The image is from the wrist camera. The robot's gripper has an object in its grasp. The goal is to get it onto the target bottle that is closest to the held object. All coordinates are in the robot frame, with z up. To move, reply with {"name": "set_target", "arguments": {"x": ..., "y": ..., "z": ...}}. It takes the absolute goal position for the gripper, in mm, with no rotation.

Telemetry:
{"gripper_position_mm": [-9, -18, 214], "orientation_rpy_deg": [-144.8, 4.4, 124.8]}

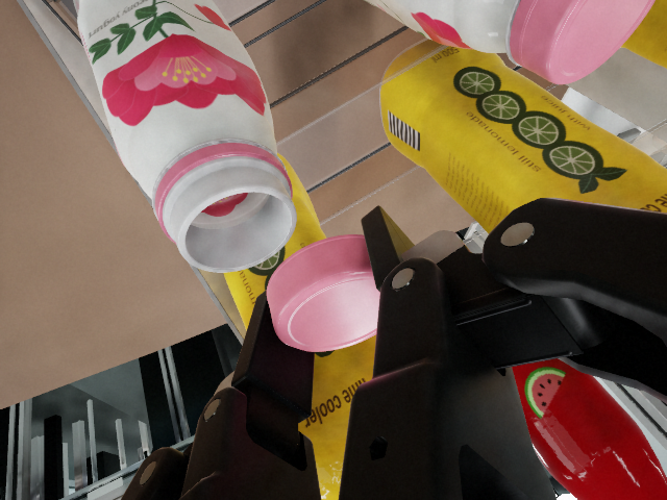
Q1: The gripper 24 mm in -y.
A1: {"name": "set_target", "arguments": {"x": -9, "y": -42, "z": 214}}

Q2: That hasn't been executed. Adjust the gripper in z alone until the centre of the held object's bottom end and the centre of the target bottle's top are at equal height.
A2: {"name": "set_target", "arguments": {"x": -9, "y": -18, "z": 194}}
